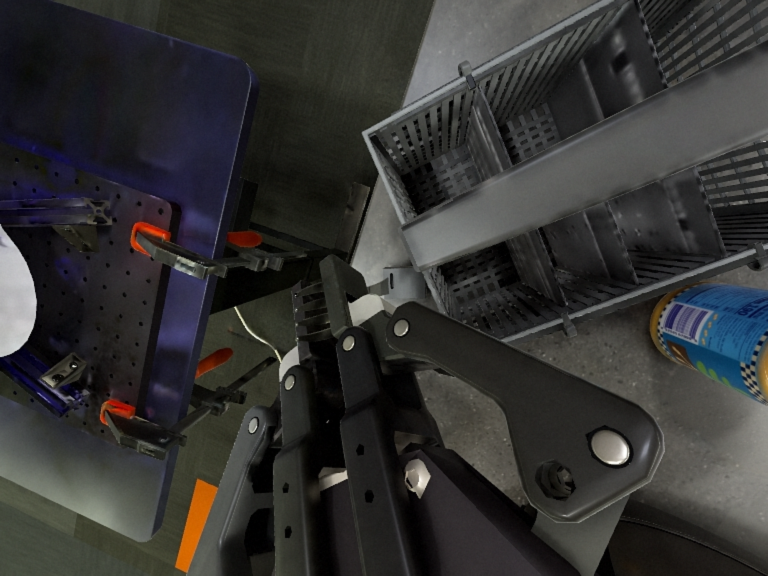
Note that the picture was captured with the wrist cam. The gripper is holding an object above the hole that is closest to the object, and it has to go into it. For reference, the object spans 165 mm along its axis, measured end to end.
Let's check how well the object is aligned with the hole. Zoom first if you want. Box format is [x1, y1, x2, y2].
[340, 230, 440, 330]
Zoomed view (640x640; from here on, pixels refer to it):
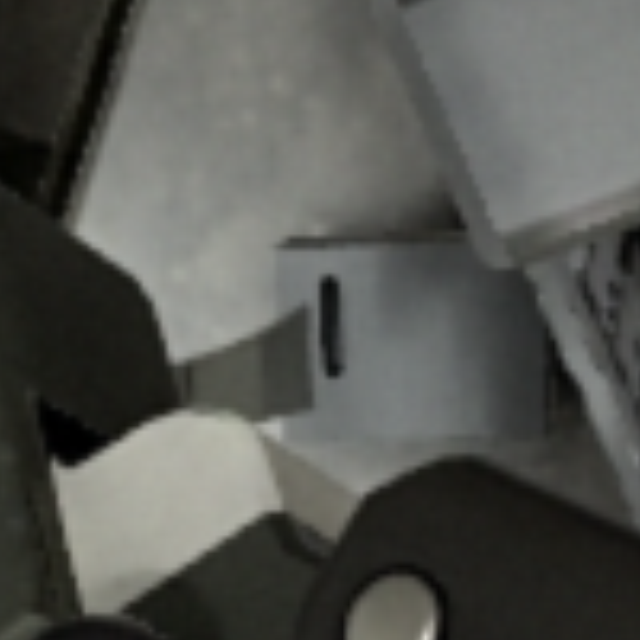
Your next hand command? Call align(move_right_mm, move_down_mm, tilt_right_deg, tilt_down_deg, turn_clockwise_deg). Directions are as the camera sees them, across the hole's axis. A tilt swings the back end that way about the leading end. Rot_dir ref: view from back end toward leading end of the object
align(-0.5, -0.5, 1, 5, 0)
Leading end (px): (306,358)
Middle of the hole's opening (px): (330,326)
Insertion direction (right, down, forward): [0.15, -0.15, 0.98]
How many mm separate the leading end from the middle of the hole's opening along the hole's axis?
Hard to tell from nearly end-on: about 21 to 50 mm. A look from the side would settle it.
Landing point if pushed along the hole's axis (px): (333,329)
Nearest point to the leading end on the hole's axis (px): (302,354)
